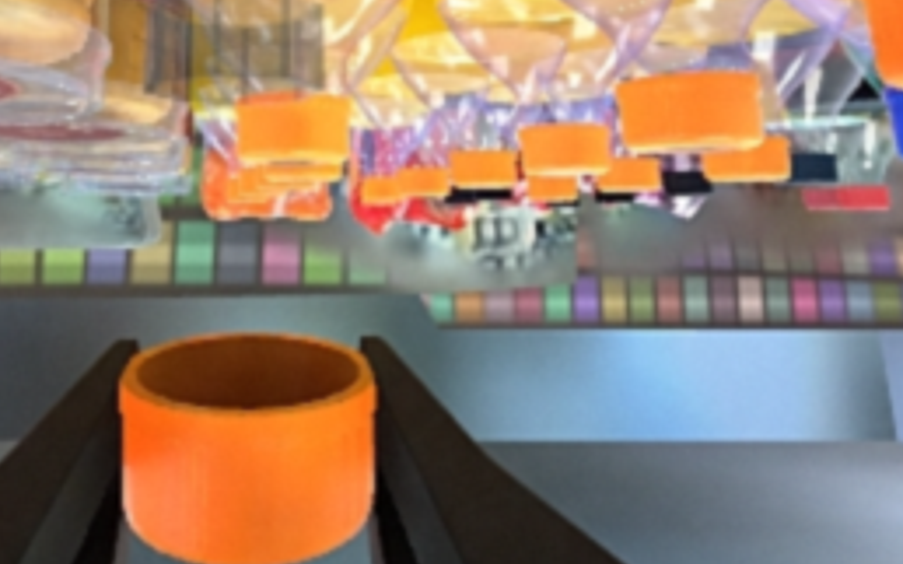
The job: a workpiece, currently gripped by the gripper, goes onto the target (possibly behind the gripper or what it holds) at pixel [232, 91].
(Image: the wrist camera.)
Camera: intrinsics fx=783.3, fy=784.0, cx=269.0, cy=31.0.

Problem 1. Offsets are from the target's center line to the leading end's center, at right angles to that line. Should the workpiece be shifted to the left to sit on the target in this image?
Yes
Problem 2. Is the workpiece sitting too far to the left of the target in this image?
No
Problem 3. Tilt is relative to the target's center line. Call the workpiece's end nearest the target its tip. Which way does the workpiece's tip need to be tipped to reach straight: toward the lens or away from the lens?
Away from the lens, by 8.0°.
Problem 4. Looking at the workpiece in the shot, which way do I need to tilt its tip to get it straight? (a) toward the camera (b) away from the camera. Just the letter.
b
